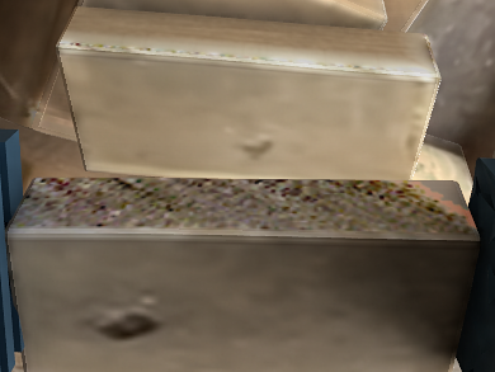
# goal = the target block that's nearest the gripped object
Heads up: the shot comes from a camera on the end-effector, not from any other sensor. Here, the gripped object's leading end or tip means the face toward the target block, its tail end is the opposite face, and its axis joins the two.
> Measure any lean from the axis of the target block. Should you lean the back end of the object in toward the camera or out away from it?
away

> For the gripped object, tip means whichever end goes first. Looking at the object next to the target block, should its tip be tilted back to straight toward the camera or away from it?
Its tip should be tilted back toward the camera.

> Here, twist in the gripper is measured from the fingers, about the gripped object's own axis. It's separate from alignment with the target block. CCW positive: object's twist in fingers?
+2°

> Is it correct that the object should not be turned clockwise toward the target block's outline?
No

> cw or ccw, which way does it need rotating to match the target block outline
cw
